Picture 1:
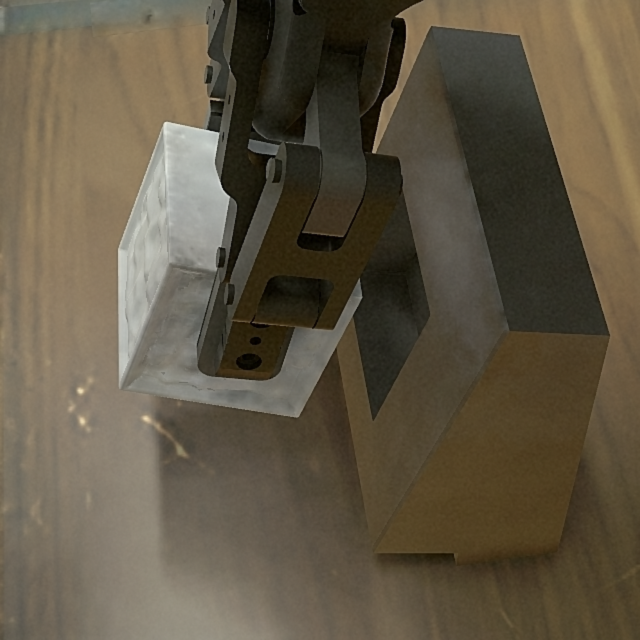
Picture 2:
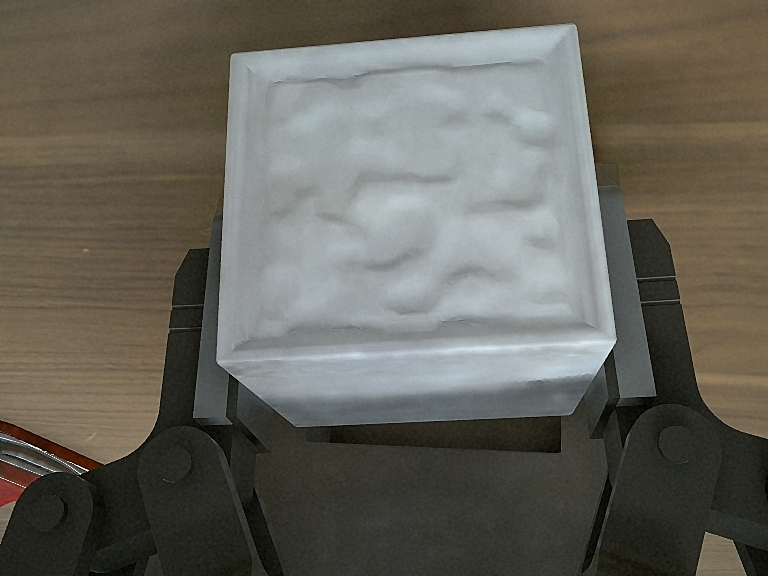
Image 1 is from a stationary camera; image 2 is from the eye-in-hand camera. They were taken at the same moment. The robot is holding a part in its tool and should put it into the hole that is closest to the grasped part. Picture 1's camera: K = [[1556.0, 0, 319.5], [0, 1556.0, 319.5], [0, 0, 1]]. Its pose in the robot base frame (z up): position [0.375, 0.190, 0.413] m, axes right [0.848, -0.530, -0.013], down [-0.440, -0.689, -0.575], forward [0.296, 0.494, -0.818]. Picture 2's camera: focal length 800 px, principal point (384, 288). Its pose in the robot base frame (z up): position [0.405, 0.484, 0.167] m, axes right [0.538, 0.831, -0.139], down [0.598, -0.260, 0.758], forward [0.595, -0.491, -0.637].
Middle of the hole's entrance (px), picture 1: (384, 290)
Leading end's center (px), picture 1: (321, 288)
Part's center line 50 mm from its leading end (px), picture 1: (148, 255)
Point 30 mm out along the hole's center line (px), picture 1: (281, 285)
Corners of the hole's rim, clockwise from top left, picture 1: (395, 156), (430, 315), (372, 422), (344, 270)
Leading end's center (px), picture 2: (425, 298)
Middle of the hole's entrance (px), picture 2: (436, 333)
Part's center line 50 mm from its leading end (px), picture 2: (405, 191)
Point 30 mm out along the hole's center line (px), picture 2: (416, 276)
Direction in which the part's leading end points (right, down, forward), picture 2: [0.11, 0.32, 0.94]
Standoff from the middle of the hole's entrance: 18.3 mm
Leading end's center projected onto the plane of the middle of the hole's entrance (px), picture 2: (437, 331)
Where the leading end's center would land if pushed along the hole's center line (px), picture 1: (383, 291)
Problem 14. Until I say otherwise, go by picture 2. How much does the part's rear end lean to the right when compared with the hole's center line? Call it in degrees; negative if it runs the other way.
2
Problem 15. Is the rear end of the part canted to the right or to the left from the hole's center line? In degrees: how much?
Right, 2°
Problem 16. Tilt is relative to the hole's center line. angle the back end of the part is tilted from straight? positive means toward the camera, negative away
+7°
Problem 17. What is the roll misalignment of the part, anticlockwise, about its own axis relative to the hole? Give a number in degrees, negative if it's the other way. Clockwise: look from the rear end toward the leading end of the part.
6
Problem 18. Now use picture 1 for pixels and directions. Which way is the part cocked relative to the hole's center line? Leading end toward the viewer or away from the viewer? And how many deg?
Away, 1°
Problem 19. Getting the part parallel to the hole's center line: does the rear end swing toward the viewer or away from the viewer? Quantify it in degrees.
Away, 1°
